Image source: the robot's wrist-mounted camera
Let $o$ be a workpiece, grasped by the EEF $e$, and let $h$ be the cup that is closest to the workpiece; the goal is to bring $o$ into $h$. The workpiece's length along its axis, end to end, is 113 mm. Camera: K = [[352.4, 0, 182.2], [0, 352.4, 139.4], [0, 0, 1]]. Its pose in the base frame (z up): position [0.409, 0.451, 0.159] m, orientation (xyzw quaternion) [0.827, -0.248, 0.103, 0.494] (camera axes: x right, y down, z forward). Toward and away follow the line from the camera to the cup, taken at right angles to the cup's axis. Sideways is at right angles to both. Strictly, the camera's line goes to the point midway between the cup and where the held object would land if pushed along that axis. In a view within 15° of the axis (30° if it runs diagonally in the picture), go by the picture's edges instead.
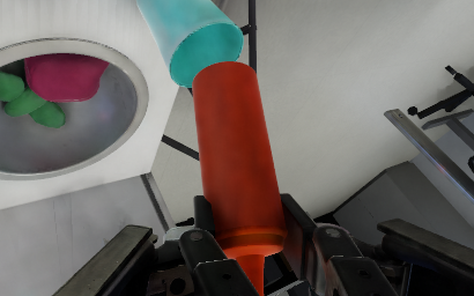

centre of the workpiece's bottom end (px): (224, 81)
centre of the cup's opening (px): (207, 57)
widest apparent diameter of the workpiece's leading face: 65 px
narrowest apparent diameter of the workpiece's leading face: 39 px
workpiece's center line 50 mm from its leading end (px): (235, 164)
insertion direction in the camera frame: [-0.42, -0.77, 0.49]
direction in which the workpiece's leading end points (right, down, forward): [-0.06, -0.87, 0.48]
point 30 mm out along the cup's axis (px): (232, 93)
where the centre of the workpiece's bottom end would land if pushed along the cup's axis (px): (206, 56)
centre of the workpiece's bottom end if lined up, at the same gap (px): (224, 82)
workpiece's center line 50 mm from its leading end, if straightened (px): (273, 152)
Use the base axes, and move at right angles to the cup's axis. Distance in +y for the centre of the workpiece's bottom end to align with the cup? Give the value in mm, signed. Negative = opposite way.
-0.8
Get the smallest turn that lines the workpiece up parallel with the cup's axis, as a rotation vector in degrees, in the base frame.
[3, 21, 0]
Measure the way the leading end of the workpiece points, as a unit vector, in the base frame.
[0.36, -0.06, -0.93]
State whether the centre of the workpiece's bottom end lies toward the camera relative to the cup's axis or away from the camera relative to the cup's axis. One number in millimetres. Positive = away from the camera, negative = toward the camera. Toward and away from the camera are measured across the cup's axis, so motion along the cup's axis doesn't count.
-0.8
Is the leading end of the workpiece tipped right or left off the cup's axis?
right
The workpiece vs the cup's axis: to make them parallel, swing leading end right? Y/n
no
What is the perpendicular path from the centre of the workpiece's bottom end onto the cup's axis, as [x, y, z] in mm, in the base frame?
[0.1, -0.8, 0.0]
